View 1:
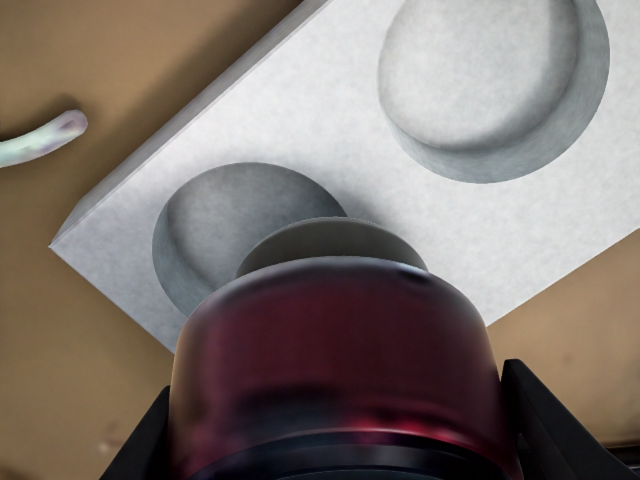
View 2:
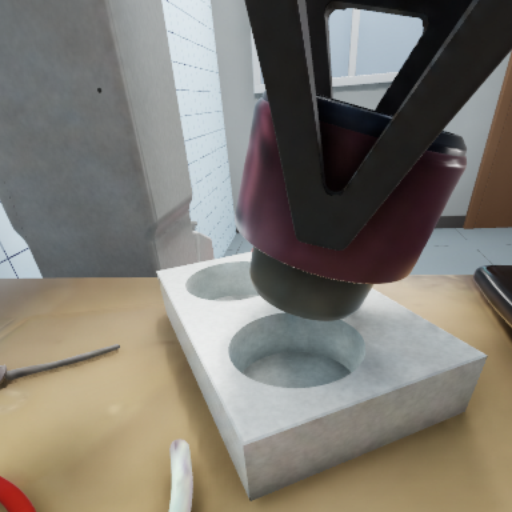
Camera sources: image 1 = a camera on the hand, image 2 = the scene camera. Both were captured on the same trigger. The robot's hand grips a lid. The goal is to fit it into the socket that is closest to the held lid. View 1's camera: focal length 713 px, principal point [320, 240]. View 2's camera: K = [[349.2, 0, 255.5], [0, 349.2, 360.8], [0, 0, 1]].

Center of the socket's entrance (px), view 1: [255, 258]
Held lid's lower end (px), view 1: [331, 282]
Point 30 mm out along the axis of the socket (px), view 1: [247, 322]
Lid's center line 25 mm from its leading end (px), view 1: [336, 364]
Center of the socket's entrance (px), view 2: [295, 344]
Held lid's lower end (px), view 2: [303, 291]
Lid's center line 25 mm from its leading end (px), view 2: [323, 234]
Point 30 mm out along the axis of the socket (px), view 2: [295, 274]
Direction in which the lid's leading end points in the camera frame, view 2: [-0.21, 0.74, 0.63]
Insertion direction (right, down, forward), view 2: [0.07, 0.80, 0.59]
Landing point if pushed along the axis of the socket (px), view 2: [303, 320]
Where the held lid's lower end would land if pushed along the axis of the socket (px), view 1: [329, 255]
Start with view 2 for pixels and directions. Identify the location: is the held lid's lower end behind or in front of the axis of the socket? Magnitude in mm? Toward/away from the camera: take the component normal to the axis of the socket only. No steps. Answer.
Behind, 19.5 mm
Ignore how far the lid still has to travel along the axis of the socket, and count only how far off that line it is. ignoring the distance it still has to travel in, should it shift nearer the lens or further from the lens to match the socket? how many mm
nearer the lens, 19.5 mm
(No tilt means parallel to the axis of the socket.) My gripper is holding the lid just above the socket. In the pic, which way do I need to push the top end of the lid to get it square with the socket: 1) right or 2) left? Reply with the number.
2
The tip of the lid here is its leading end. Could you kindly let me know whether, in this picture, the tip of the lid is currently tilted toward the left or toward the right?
The tip is tilted toward the left.
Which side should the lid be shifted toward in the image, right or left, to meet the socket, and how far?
Left, 3.0 mm
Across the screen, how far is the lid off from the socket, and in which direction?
3.0 mm to the right
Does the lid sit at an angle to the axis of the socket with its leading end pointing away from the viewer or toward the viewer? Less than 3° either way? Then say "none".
none
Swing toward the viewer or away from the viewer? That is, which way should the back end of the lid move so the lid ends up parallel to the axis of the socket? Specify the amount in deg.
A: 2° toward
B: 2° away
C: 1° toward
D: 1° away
B
